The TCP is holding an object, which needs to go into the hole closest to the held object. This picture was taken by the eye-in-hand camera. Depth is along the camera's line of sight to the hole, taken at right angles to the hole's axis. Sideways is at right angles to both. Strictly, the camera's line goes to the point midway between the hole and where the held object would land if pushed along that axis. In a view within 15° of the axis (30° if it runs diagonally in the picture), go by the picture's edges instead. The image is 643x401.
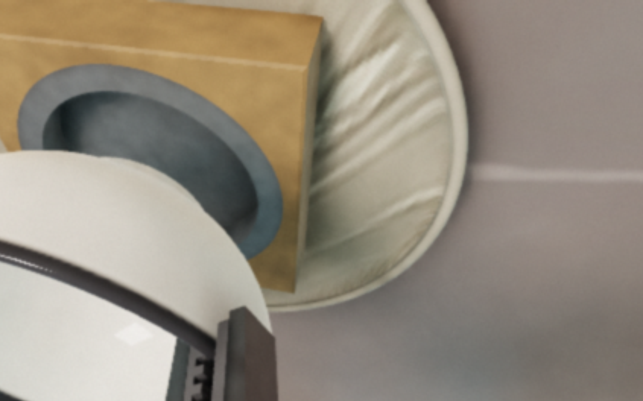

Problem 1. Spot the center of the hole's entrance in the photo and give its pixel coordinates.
[150, 187]
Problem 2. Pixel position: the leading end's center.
[139, 213]
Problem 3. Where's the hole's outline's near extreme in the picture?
[185, 113]
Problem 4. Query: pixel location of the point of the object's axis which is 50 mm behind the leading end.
[75, 349]
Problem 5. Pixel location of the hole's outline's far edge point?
[126, 239]
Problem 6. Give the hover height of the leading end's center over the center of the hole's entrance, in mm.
21.3 mm
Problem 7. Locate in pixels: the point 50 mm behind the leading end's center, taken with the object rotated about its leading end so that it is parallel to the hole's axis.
[76, 351]
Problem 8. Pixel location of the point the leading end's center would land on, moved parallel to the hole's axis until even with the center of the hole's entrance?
[160, 167]
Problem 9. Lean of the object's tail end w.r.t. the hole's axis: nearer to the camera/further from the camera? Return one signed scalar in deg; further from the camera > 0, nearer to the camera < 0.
-1
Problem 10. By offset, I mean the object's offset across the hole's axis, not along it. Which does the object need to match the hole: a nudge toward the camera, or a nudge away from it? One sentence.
It needs a nudge away from the camera.
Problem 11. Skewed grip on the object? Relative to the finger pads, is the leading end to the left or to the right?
right
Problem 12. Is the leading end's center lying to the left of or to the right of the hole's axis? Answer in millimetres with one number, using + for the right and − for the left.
0.2
